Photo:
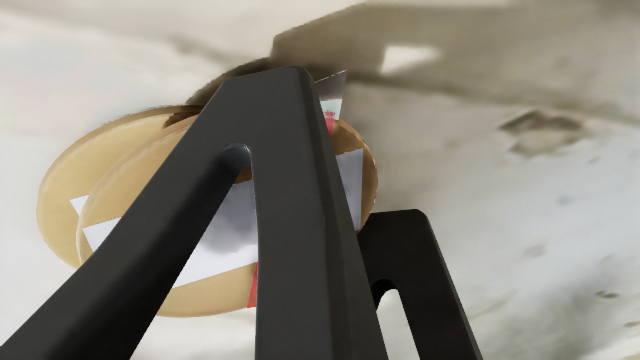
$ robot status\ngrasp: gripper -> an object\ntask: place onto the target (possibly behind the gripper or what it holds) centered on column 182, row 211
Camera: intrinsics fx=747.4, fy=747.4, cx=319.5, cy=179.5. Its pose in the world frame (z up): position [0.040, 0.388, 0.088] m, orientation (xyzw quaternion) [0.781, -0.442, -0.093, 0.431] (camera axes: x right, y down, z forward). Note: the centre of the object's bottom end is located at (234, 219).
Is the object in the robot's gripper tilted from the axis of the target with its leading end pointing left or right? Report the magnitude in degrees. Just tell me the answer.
Left, 6°

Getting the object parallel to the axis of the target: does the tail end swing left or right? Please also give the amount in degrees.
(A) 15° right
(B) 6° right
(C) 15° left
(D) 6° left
D

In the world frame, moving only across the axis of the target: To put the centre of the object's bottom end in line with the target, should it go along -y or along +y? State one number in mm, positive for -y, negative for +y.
-1.1

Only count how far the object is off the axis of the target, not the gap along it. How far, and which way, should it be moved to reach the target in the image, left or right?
9.4 mm left

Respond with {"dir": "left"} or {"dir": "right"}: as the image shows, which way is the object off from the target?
{"dir": "right"}

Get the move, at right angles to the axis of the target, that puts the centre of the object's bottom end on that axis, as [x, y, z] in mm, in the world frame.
[-14.2, 1.1, 0.0]

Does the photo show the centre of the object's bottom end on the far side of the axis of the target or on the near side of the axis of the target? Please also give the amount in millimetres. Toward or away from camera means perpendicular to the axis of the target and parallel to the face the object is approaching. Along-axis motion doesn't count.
Near side, 10.7 mm

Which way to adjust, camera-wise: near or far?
Far.

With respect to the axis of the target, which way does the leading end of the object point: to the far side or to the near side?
Far side

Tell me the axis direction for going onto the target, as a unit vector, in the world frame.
[0.00, 0.00, -1.00]
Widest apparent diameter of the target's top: 281 px
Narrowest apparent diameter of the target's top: 170 px
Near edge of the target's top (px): (161, 115)
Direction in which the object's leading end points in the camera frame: [-0.34, -0.71, 0.62]
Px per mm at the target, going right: 5.0
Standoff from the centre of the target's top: 12.1 mm
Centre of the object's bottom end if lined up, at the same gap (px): (190, 260)
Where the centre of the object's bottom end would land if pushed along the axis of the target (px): (223, 170)
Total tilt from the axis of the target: 7°
